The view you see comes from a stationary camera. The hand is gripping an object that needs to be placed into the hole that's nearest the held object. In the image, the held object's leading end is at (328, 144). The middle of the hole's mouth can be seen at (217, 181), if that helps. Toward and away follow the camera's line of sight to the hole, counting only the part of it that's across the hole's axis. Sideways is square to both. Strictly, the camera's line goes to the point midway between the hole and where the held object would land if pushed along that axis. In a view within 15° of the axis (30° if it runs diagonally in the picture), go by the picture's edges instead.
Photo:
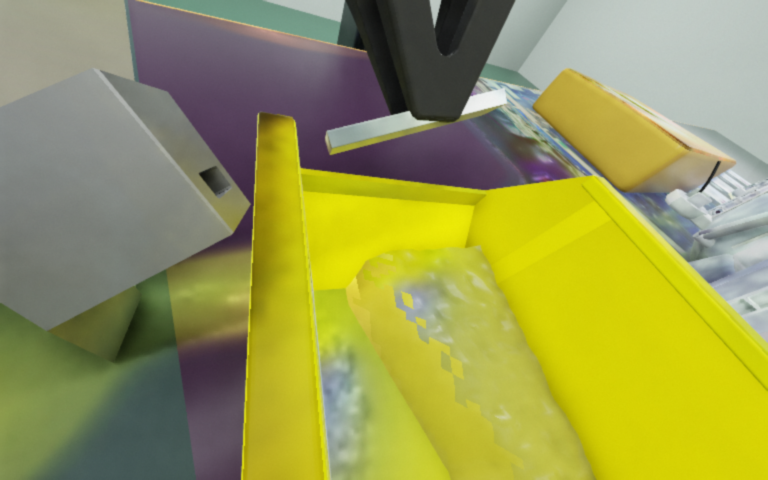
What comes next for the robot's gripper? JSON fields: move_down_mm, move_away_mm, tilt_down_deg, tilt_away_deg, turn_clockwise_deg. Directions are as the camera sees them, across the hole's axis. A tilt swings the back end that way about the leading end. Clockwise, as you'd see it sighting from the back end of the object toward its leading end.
{"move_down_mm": -4.0, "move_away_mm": -1.1, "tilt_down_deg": -12, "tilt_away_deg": -1, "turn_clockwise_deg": -12}
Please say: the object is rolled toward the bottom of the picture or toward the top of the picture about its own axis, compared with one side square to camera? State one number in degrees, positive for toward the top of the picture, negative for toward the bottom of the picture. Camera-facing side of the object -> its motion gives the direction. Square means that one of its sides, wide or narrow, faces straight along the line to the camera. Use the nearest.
9
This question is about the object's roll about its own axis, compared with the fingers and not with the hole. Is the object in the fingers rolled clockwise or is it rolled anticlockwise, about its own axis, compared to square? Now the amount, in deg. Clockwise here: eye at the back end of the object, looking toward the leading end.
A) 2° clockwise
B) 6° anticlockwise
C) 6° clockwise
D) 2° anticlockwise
C
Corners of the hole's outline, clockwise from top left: (197, 173), (216, 165), (232, 187), (218, 199)
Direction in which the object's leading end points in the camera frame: [-0.93, 0.32, -0.19]
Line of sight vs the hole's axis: 73°
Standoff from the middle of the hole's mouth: 30.5 mm
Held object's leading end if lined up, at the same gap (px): (321, 129)
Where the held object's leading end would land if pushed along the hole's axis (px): (228, 194)
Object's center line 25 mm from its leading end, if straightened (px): (404, 105)
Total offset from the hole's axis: 4.2 mm
